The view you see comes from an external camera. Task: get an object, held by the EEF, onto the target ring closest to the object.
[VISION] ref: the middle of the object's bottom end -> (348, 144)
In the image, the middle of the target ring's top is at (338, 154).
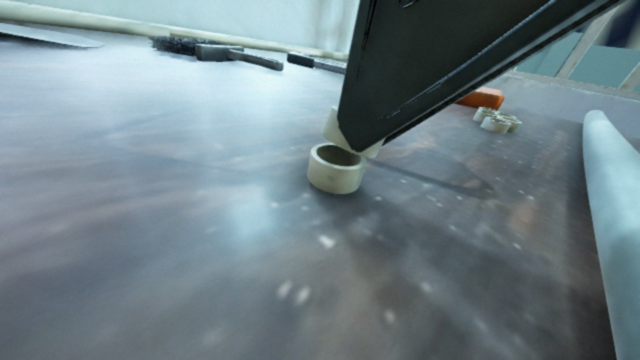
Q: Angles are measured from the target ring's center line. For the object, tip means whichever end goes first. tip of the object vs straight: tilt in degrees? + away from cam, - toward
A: -11°
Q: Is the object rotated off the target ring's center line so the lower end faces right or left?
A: Left
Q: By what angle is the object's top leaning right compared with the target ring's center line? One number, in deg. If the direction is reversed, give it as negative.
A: +11
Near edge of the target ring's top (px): (335, 167)
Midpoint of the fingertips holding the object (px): (346, 117)
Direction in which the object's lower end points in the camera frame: [-0.38, 0.85, 0.38]
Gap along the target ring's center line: 5.1 mm
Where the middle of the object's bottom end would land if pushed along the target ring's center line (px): (344, 157)
